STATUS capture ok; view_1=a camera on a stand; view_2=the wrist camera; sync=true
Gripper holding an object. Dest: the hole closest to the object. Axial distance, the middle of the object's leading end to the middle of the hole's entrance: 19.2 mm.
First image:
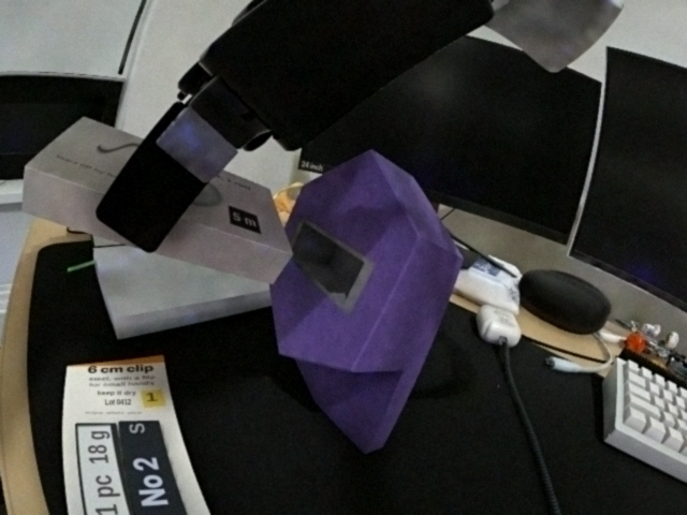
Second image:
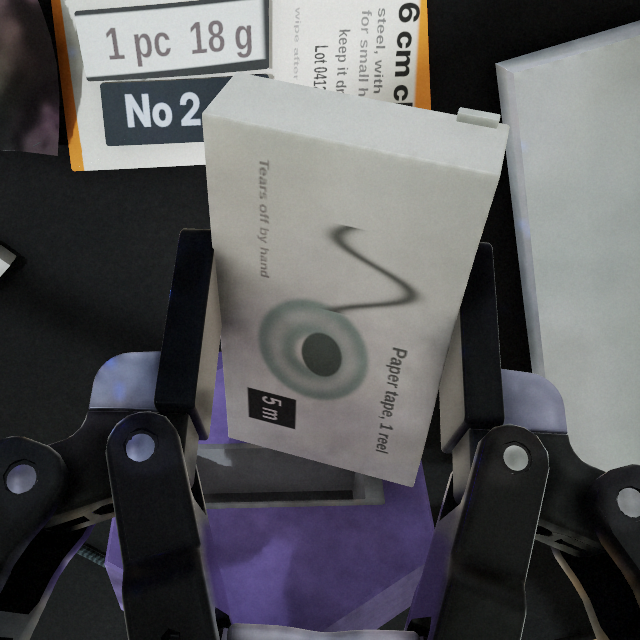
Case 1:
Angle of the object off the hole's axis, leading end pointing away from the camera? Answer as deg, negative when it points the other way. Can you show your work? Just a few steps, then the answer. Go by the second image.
Leading end at (326, 438)
50 mm back along its center line: (340, 303)
If it were straight, that would be at (342, 300)
The difference has a component of 3.2 px closer to the camera
At about 3.28 px/mm, that's 3.2 / 3.28 = 1.0 mm
Its tail end leans asin(1.0 / 50) = 1° that way, so its leading end points farther from the camera
Answer: 1
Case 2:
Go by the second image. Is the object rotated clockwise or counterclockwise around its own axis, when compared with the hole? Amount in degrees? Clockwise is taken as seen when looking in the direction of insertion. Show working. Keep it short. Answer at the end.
Across its leading end, its midline runs from (238, 414) to (418, 462)
Matched to the hole, that would run from (232, 440) to (418, 436)
So it's rolled about 19° clockwise
Answer: 19 degrees clockwise
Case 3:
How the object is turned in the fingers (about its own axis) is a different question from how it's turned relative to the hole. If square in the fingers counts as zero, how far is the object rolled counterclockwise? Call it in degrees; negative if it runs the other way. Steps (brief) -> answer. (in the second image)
Across its leading end, its midline runs from (238, 414) to (418, 462)
Square in the fingers, that would run from (233, 432) to (419, 443)
So it's rolled about 14° clockwise
Answer: -14
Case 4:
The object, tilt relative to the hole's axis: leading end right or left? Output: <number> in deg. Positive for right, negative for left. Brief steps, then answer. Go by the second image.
Leading end at (326, 438)
50 mm back along its center line: (340, 303)
If it were straight, that would be at (342, 300)
The difference has a component of 1.1 px left
At about 4.75 px/mm, that's 1.1 / 4.75 = 0.2 mm
Its tail end leans asin(0.2 / 50) = 0° that way
Answer: 0
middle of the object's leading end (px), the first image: (271, 231)
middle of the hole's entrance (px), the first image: (320, 257)
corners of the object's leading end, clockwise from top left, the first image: (270, 188), (294, 254), (273, 285), (254, 214)
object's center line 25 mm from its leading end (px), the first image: (216, 212)
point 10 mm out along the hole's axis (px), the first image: (300, 251)
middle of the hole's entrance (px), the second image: (274, 473)
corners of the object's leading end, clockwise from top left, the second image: (248, 392), (423, 437), (413, 488), (228, 438)
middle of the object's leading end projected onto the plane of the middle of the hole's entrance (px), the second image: (322, 477)
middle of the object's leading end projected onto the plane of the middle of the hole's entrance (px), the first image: (308, 243)
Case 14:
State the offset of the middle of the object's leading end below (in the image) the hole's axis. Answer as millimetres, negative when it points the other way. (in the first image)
-4.3
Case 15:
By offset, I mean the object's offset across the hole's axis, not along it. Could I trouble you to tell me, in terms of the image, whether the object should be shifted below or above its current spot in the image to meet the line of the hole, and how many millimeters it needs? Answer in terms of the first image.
Below, 4.3 mm
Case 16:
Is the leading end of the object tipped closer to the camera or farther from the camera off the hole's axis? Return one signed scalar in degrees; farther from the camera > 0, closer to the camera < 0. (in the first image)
1
